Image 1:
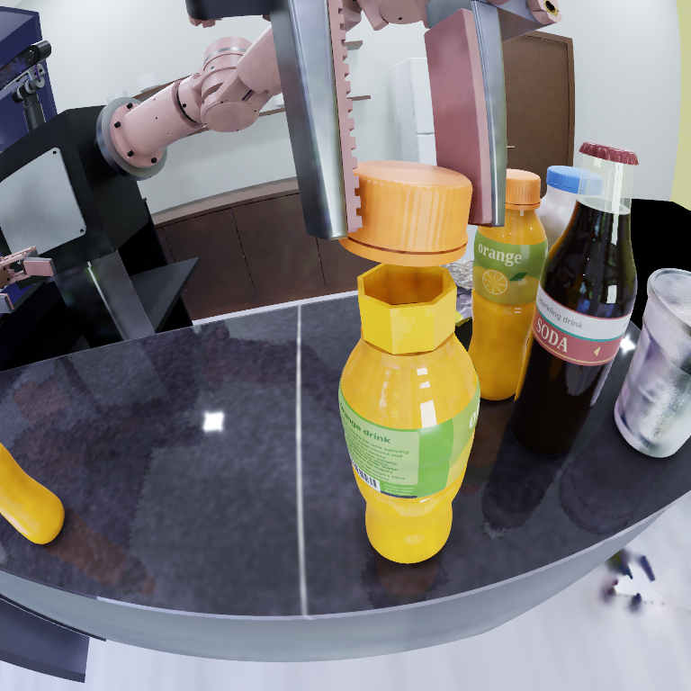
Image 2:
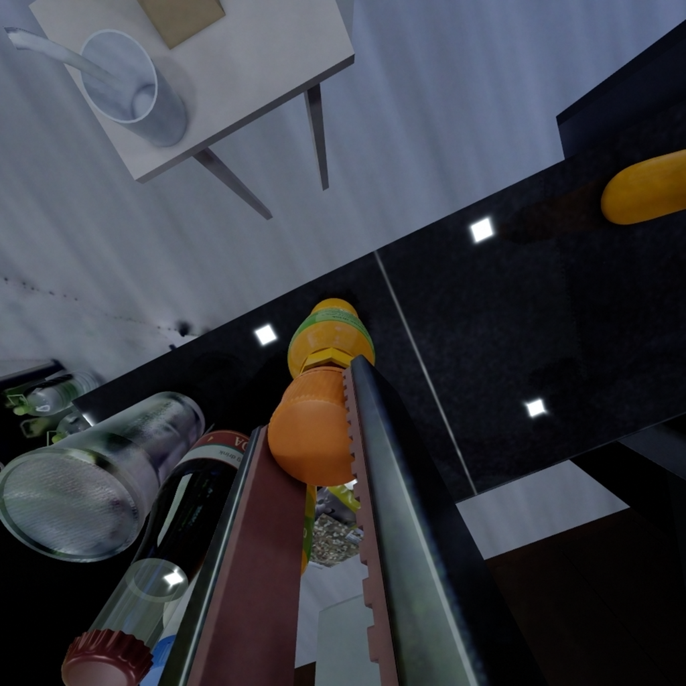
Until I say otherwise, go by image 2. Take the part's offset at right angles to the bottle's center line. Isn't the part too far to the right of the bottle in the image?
Yes

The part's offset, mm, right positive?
1 mm

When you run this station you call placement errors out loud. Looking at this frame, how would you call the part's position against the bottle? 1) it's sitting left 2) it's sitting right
2

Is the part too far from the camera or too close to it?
Too far from the camera, by 2 mm.

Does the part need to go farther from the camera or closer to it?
Closer to the camera, by 2 mm.

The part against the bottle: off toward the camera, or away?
away

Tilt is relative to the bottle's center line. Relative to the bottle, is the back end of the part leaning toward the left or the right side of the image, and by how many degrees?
Toward the left side, 8 degrees

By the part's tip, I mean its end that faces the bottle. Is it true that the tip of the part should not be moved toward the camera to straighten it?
Yes

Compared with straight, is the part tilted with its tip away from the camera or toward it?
It's tilted with its tip toward the camera.

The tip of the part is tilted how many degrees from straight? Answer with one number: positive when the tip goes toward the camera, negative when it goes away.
+3°
